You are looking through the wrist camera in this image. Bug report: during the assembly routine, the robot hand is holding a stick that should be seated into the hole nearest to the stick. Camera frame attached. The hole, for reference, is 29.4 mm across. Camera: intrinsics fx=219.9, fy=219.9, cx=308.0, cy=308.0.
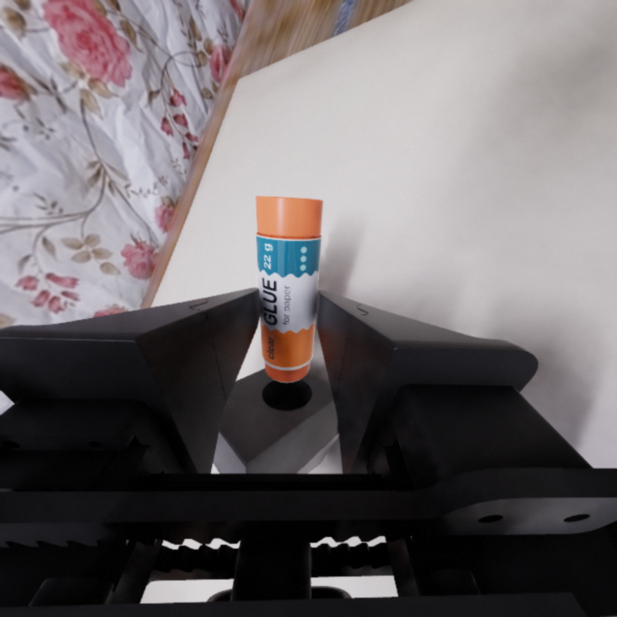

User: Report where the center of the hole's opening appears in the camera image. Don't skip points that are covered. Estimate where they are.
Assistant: (287, 392)
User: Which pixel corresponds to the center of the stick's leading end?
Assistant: (287, 369)
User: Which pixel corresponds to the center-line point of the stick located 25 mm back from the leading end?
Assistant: (288, 332)
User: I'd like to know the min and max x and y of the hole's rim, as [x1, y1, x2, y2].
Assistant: [262, 377, 312, 410]
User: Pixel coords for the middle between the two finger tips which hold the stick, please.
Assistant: (293, 295)
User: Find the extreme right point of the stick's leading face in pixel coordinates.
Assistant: (307, 369)
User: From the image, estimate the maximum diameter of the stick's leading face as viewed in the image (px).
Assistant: 41 px
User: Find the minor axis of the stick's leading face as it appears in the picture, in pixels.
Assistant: 28 px
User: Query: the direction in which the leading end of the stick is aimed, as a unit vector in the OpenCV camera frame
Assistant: [-0.05, 0.90, 0.43]
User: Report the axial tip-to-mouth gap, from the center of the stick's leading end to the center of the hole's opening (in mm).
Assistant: 14 mm
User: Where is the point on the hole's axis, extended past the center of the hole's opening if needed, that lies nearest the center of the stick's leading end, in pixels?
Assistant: (287, 371)
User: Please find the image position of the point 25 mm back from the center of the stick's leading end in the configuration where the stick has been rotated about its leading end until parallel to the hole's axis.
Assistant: (288, 329)
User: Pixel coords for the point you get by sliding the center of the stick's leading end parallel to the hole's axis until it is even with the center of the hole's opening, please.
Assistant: (287, 390)
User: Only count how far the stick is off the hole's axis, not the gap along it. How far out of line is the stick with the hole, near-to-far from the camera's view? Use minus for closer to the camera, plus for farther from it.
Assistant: +2 mm
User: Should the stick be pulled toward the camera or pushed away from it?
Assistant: pulled
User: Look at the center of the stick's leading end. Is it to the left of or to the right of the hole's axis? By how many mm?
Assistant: 0 mm
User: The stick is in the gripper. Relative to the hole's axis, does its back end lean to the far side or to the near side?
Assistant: near side
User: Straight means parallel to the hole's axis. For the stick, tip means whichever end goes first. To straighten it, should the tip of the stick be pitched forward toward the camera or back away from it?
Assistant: The tip should be pitched forward toward the camera.
